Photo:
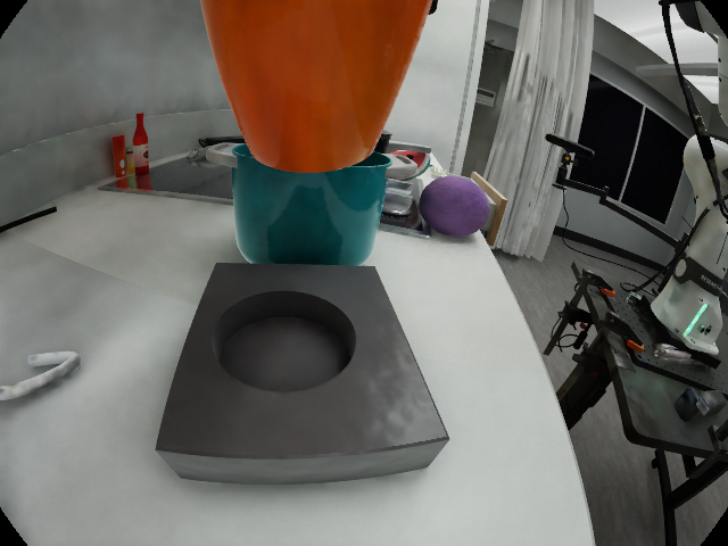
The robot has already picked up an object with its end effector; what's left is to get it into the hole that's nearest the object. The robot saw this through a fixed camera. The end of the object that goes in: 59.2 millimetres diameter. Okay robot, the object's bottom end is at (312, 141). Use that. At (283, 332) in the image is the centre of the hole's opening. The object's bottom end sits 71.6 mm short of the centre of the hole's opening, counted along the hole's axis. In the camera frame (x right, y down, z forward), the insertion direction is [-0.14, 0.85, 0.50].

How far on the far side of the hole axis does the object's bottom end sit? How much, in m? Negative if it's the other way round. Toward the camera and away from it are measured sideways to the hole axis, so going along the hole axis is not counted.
+0.033
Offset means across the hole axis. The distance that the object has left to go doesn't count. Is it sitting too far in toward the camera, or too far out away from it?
Too far out away from it
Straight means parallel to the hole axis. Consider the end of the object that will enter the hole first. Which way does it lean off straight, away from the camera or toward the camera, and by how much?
Away from the camera, 20°
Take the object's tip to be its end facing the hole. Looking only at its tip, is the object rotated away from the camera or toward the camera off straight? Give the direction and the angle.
Away from the camera, 20°
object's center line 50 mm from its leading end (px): (314, 19)
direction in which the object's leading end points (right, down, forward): [-0.09, 0.62, 0.78]
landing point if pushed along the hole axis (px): (302, 287)
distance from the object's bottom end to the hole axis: 0.034 m
